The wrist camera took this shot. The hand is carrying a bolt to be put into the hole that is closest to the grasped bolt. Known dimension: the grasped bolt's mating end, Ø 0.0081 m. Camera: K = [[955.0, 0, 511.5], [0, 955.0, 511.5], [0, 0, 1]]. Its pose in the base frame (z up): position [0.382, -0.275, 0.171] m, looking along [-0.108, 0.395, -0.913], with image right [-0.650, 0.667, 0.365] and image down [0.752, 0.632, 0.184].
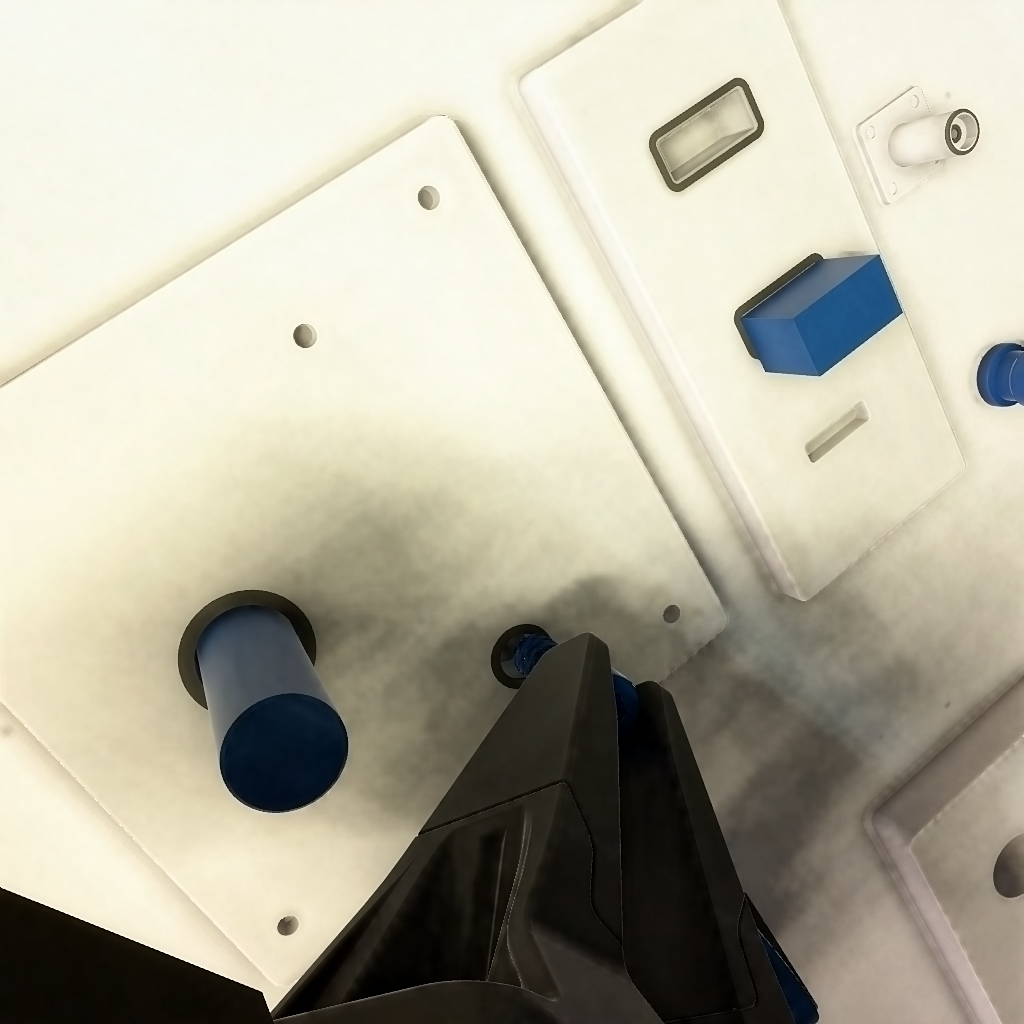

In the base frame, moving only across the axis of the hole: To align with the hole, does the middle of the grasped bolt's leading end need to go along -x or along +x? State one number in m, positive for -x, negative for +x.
-0.0017

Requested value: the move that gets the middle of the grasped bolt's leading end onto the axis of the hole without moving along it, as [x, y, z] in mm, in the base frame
[1.7, 0.0, 0.0]

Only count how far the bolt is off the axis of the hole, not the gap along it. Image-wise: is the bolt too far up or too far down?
Too far up

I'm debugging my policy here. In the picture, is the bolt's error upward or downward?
Upward

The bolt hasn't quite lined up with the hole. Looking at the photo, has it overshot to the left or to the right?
It has overshot to the right.

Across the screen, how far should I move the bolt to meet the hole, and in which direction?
1.2 mm to the left

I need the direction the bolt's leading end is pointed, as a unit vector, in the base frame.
[0.00, -0.01, -1.00]
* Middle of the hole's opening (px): [522, 656]
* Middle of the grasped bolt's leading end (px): [533, 653]
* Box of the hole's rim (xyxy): [500, 634, 544, 679]
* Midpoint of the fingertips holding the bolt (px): [597, 666]
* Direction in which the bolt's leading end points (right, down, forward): [-0.38, -0.19, 0.91]
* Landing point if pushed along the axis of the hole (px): [528, 649]
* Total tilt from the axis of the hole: 1 degree
